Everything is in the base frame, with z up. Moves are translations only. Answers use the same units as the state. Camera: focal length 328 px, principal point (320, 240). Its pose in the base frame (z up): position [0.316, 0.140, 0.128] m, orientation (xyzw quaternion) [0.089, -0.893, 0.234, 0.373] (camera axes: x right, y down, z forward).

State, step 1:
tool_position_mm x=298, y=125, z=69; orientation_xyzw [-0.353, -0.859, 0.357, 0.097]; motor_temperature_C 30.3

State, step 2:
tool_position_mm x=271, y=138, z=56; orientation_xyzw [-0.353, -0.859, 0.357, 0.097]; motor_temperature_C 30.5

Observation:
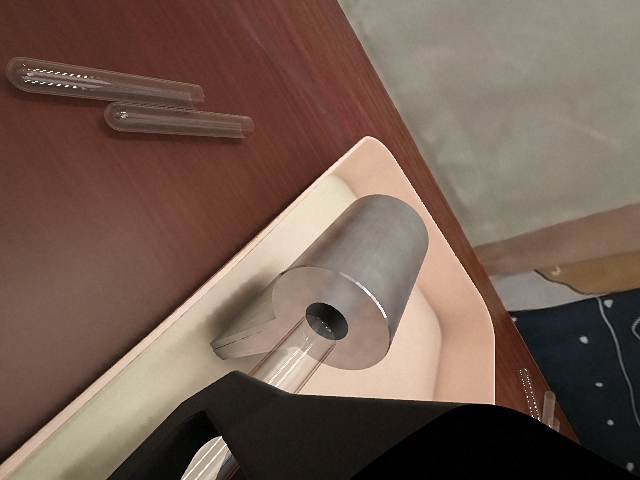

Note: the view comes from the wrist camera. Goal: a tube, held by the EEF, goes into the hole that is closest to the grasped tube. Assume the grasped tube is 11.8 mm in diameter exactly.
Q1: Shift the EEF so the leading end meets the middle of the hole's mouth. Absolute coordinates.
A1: x=270, y=135, z=58
